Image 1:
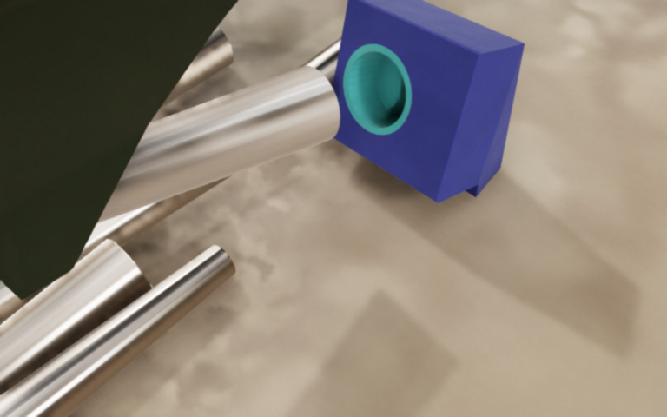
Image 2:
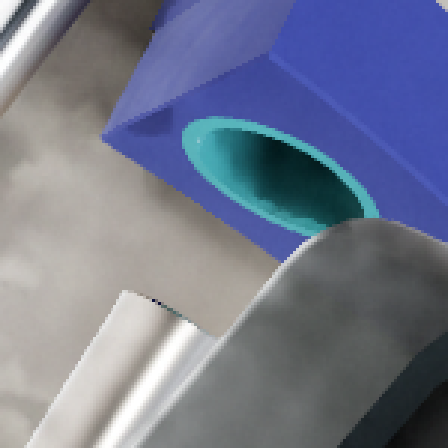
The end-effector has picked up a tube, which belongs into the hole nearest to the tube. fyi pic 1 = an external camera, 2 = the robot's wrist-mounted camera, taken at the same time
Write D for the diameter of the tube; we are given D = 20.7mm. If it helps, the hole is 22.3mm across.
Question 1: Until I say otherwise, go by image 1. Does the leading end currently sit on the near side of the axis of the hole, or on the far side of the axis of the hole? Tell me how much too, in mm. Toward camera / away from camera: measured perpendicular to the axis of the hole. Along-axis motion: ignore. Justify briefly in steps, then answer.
Image 1: leading end at (316, 103), hole at (375, 90)
Image 2: leading end at (198, 339), hole at (280, 183)
Let g be the gap along the axis, d the offset away from image 1's camera, and s the offset downward in image 1
s ≈ -0.6 mm
In image 1 it looks 16.3 mm out along the axis: 0.68 g + 0.73 d = 16.3
In image 2 it looks -0.5 mm across the axis (right is positive): -0.99 d + 0.16 s = -0.5
Solving: g = 23.5 mm, d = 0.4 mm
Answer: far side, 0.4 mm

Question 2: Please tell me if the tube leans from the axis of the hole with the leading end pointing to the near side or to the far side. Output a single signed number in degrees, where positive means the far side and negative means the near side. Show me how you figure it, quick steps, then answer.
Leading end at (316, 103)
50 mm back along its center line: (147, 165)
If it were straight, that would be at (154, 145)
The difference has a component of 15.3 px to the far side
At about 2.11 px/mm, that's 15.3 / 2.11 = 7.3 mm
Its tail end leans asin(7.3 / 50) = 8° that way, so its leading end points to the near side
Answer: -8
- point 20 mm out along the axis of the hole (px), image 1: (327, 103)
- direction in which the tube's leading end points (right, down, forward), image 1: [0.77, -0.37, 0.52]
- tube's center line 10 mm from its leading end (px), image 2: (152, 407)
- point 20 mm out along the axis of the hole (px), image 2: (214, 317)
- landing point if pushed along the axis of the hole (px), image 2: (277, 179)
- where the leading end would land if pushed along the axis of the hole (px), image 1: (374, 88)

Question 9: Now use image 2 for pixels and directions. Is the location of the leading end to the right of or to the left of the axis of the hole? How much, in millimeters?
left, 0.5 mm

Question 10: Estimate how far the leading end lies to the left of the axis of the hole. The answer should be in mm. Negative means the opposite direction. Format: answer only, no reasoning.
0.5
